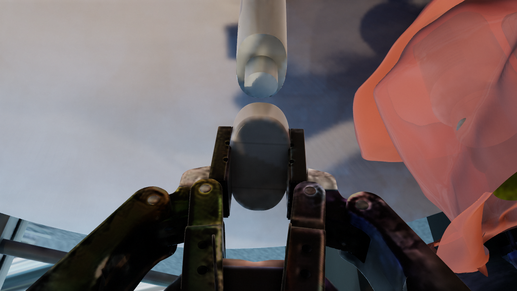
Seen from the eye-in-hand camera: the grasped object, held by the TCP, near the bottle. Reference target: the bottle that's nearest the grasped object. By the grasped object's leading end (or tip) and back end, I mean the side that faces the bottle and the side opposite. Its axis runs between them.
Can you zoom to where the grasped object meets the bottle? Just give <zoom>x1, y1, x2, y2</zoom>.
<zoom>180, 50, 370, 240</zoom>
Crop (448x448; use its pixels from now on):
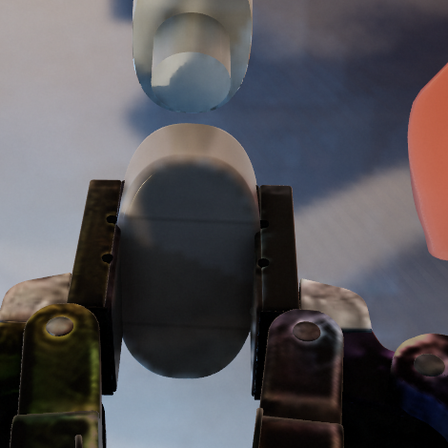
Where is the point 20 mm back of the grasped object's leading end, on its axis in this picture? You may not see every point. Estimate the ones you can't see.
(186,273)
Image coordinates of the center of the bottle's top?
(190,83)
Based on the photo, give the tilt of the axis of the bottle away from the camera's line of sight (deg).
41°
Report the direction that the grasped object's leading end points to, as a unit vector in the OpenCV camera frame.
[0.02, -0.38, 0.93]
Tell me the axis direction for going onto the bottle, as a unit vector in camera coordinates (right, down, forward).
[0.03, -0.76, 0.65]
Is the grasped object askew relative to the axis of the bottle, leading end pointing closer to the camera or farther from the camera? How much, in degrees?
Farther, 27°
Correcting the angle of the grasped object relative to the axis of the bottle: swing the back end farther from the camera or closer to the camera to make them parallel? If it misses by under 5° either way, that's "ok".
Farther
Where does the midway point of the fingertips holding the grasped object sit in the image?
(188,222)
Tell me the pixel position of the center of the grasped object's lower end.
(188,231)
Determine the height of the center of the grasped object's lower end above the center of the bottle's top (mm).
40.9 mm
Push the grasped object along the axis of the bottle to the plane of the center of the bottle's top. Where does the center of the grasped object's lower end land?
(192,94)
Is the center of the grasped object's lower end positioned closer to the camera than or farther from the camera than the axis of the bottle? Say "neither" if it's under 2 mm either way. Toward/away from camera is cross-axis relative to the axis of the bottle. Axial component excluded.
Farther
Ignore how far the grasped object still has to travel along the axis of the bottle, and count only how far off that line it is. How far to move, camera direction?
3.5 mm toward the camera.
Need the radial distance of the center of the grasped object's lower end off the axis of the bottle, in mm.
3.5 mm
